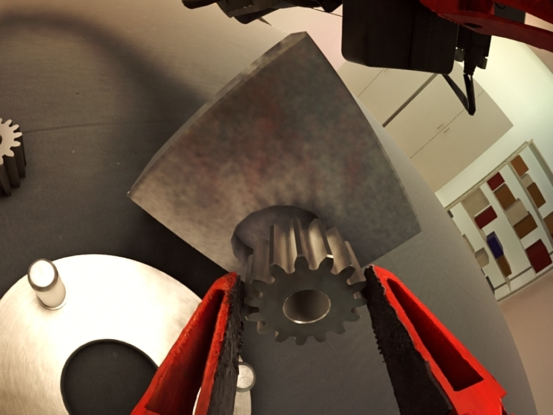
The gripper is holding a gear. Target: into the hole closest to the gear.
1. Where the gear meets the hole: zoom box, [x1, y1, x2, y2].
[170, 130, 430, 390]
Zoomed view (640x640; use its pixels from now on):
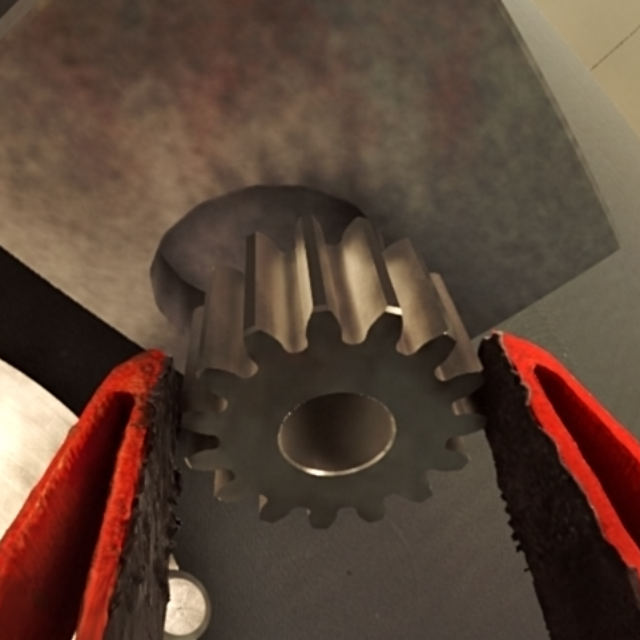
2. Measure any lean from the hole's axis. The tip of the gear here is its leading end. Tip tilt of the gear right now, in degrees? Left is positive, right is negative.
-2°
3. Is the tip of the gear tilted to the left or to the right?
The tip is tilted to the right.
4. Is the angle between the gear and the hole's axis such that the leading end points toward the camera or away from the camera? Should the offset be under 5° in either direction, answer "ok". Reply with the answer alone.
Away
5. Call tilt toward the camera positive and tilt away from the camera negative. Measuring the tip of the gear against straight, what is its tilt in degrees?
-14°
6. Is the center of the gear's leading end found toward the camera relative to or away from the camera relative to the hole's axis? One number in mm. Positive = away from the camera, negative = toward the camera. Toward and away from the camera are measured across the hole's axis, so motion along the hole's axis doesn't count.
-0.2
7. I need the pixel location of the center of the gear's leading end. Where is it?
(321, 328)
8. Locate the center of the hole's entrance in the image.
(270, 281)
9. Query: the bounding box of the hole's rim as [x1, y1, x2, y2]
[149, 185, 388, 356]
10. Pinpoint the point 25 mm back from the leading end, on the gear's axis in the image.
(336, 434)
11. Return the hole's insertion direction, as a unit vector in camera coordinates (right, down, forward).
[-0.07, -0.59, 0.80]
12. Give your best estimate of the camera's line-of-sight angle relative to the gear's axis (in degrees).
36°
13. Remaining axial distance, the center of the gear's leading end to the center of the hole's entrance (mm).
13.2 mm
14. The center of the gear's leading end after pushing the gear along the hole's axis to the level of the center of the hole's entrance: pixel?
(311, 274)
